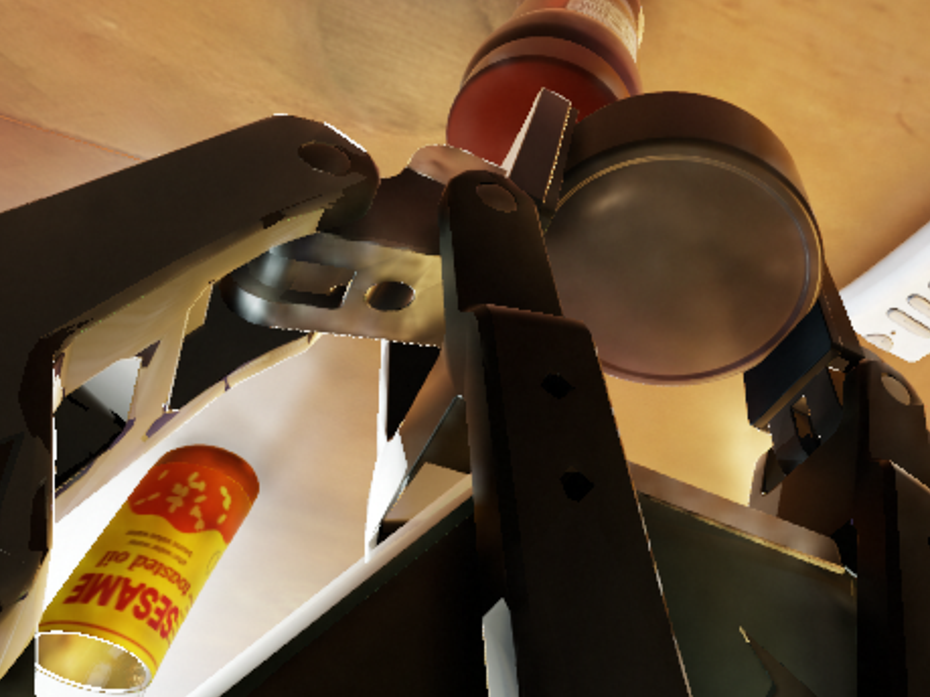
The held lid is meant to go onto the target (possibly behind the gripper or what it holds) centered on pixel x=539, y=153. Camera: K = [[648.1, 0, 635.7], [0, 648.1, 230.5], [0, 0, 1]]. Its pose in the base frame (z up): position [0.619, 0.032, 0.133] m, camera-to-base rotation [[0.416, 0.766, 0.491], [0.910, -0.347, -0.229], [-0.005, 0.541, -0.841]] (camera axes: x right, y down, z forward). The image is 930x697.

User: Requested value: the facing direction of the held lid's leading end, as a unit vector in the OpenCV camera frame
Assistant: [0.03, -0.55, 0.83]
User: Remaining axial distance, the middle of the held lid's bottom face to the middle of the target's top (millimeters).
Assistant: 22.5 mm
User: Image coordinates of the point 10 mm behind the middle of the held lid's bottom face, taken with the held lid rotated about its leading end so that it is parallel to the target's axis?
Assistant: [670, 248]
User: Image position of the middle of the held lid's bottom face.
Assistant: [668, 217]
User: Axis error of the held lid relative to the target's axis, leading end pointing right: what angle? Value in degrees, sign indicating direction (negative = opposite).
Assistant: +1
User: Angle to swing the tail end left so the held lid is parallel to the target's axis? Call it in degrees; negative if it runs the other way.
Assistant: -1
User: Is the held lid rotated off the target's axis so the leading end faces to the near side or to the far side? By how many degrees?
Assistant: 1° to the near side
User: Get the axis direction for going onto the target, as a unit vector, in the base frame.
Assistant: [0.00, 0.00, -1.00]
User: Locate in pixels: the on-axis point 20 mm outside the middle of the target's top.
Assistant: [525, 200]
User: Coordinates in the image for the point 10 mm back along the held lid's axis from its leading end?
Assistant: [669, 248]
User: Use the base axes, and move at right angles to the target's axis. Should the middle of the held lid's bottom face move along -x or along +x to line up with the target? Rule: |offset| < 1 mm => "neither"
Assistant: -x
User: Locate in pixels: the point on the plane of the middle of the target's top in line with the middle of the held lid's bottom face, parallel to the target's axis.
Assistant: [664, 162]
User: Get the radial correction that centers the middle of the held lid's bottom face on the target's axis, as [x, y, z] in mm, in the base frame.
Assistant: [-13.1, -23.3, 0.0]
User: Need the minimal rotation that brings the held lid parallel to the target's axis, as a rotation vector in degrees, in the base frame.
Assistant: [-2, 0, 0]
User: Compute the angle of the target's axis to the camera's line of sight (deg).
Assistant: 27
